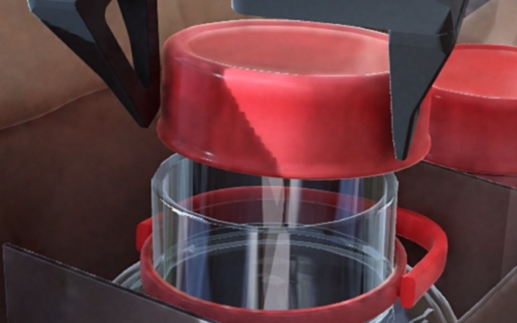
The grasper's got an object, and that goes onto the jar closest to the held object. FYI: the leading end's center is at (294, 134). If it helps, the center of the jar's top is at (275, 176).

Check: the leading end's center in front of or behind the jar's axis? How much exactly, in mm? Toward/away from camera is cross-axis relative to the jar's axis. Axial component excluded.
behind, 8 mm
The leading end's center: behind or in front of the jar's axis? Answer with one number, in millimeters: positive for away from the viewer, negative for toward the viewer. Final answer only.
8
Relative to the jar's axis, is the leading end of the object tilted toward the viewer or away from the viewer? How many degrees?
toward, 3°
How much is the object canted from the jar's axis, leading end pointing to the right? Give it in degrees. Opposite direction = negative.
-2
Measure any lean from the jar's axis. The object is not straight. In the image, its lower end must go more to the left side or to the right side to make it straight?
right
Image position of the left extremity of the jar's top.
(152, 174)
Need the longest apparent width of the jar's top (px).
245 px
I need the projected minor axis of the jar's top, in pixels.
93 px
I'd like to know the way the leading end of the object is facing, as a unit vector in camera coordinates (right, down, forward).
[-0.07, 0.95, 0.30]
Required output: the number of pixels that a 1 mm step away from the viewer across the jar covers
0.9
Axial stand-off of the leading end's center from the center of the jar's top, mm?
15 mm
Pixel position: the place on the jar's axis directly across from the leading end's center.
(276, 141)
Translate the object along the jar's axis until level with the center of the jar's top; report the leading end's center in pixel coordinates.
(293, 170)
